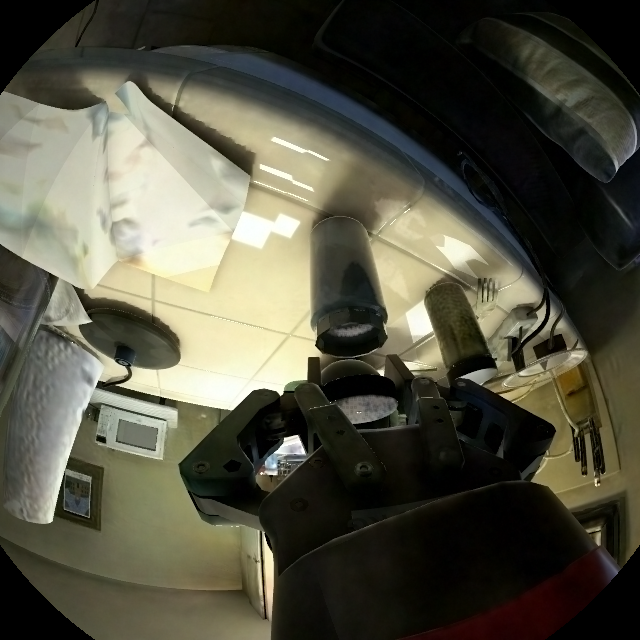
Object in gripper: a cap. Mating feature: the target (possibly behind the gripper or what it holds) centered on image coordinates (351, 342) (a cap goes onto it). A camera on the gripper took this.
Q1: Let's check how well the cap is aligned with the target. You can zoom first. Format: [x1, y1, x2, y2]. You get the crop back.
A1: [290, 300, 430, 440]
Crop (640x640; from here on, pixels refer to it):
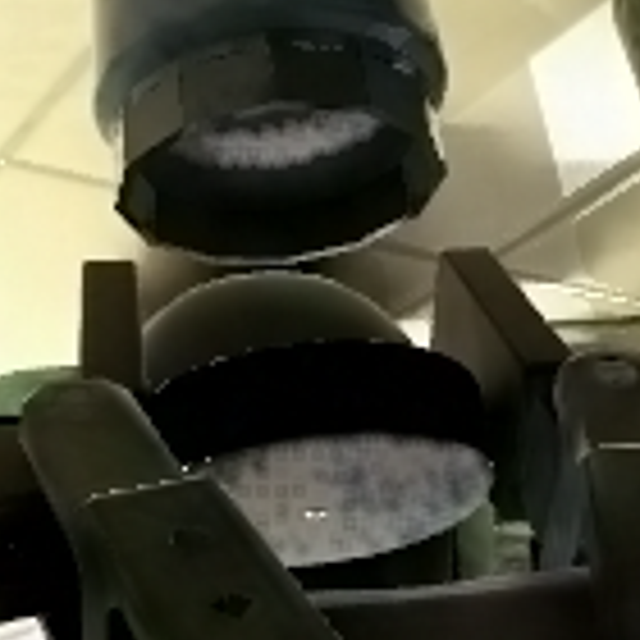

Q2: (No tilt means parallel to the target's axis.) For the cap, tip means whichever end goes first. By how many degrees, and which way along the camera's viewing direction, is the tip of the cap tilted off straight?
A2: 6° away from the camera

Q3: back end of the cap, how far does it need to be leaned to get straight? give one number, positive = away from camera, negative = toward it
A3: +6°

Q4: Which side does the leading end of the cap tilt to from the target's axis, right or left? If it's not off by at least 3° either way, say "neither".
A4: neither

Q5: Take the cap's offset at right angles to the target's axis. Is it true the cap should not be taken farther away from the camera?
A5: Yes
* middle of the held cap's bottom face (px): (306, 421)
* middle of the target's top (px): (281, 192)
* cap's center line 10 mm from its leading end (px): (314, 495)
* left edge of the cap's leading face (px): (131, 440)
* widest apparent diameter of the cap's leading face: 353 px
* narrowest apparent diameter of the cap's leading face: 143 px
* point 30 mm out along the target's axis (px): (308, 444)
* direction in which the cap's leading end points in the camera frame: [-0.03, -0.77, 0.64]
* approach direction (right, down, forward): [-0.04, -0.83, 0.55]
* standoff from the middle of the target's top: 19.7 mm
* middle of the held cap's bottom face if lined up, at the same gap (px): (299, 353)
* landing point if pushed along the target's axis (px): (291, 279)
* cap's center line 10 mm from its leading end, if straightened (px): (313, 497)
